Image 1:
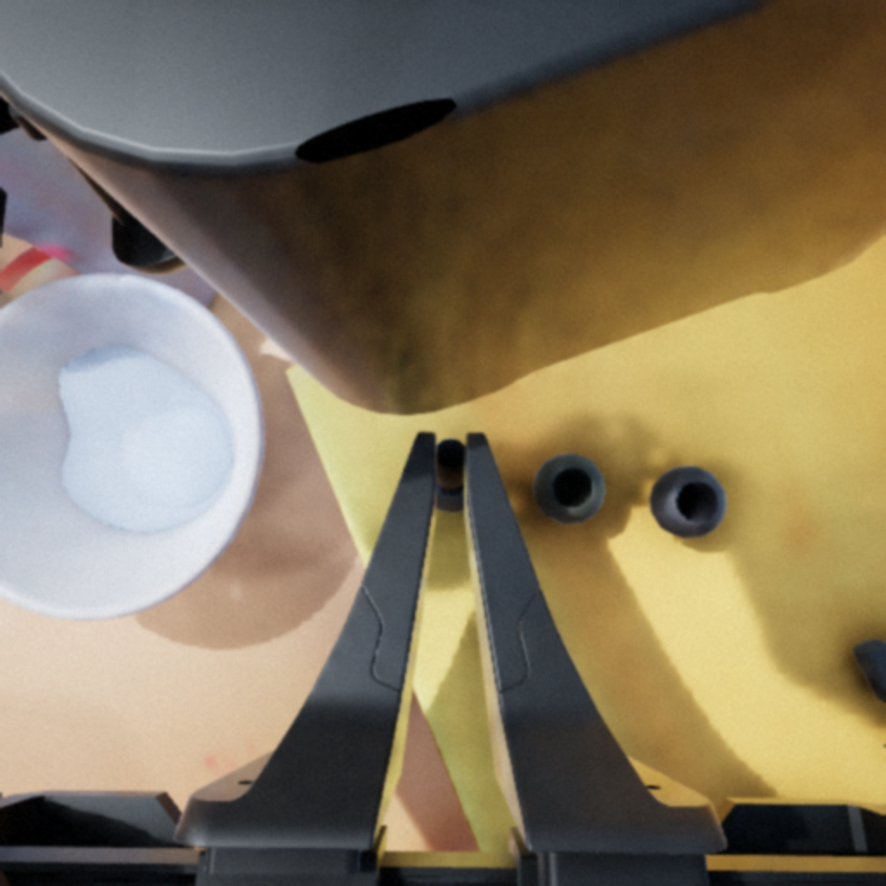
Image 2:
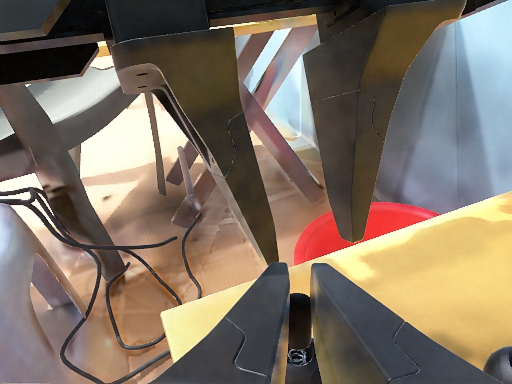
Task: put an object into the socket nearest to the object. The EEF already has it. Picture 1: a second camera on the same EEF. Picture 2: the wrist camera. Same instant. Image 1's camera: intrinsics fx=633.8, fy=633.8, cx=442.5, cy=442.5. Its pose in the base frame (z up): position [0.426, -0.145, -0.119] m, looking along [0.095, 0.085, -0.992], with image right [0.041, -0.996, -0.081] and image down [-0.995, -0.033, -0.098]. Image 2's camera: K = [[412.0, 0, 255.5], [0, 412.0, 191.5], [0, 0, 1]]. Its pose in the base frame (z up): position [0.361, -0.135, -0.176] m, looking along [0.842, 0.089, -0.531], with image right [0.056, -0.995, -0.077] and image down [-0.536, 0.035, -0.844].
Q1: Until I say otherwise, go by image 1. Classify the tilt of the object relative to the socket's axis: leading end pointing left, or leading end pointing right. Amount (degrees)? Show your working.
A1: Leading end at (450, 475)
10 mm back along its center line: (450, 457)
If it were straight, that would be at (447, 472)
The difference has a component of 3.3 px right
At about 4.45 px/mm, that's 3.3 / 4.45 = 0.7 mm
Its rear end leans asin(0.7 / 10) = 4° that way, so its leading end points left
Answer: left, 4°

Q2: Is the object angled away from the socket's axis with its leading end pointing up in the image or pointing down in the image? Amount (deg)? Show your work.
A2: Leading end at (450, 475)
10 mm back along its center line: (450, 457)
If it were straight, that would be at (447, 472)
The difference has a component of 15.4 px up in the image
At about 4.45 px/mm, that's 15.4 / 4.45 = 3.5 mm
Its rear end leans asin(3.5 / 10) = 20° that way, so its leading end points down in the image
Answer: down, 20°

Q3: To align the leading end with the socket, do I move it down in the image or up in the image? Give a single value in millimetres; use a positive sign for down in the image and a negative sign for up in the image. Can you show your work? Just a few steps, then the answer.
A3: Leading end at (450, 475), socket at (451, 476)
Gap along the axis ≈ 3.0 mm
Pushed straight in, it lands at (451, 475)
Its miss has a component of 0.9 px up in the image
Scale that way ≈ 4.1 px/mm
Offset = 0.9 / 4.1 = 0.2 mm
Answer: 0.2

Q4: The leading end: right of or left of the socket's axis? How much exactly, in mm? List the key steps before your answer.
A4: Leading end at (450, 475), socket at (451, 476)
Gap along the axis ≈ 3.0 mm
Pushed straight in, it lands at (451, 475)
Its miss has a component of 0.0 px left
Scale that way ≈ 4.09 px/mm
Offset = 0.0 / 4.09 = 0.0 mm
Answer: 0.0 mm
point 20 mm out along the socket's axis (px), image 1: (444, 472)
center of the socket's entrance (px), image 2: (297, 350)
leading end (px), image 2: (296, 342)
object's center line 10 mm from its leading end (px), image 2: (297, 308)
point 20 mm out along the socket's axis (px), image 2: (295, 298)
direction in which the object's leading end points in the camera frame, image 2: [-0.01, 0.98, 0.21]
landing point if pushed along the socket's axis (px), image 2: (296, 349)
